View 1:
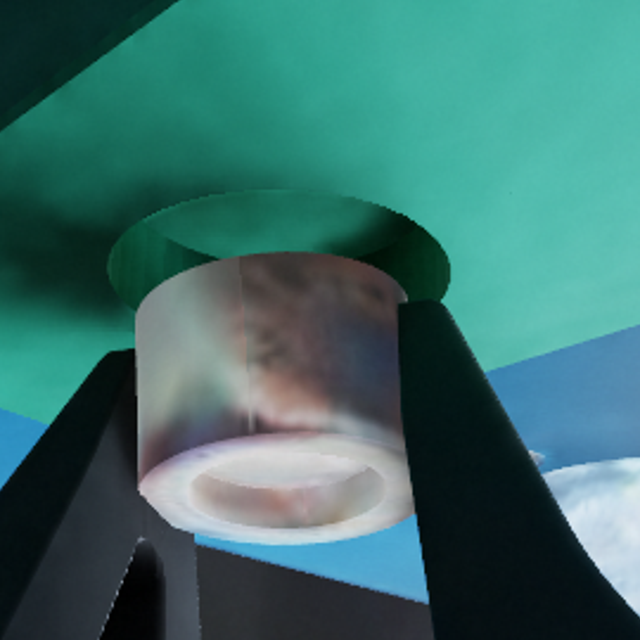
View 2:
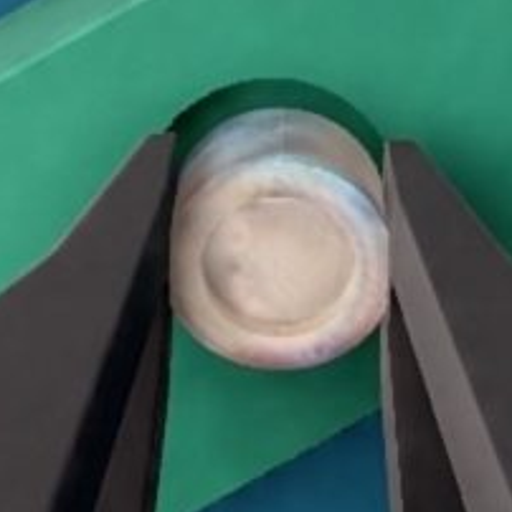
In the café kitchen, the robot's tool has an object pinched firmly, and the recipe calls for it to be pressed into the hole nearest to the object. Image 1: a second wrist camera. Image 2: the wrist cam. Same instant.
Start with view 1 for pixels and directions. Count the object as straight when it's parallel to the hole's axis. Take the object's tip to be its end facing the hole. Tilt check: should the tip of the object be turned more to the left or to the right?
right
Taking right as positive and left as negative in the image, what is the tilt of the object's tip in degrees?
-5°
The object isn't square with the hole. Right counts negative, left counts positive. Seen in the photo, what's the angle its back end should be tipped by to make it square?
5°
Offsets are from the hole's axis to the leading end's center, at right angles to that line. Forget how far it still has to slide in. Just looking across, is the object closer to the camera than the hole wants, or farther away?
farther away
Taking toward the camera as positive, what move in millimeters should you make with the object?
0.9 mm
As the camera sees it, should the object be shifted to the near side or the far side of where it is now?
the near side
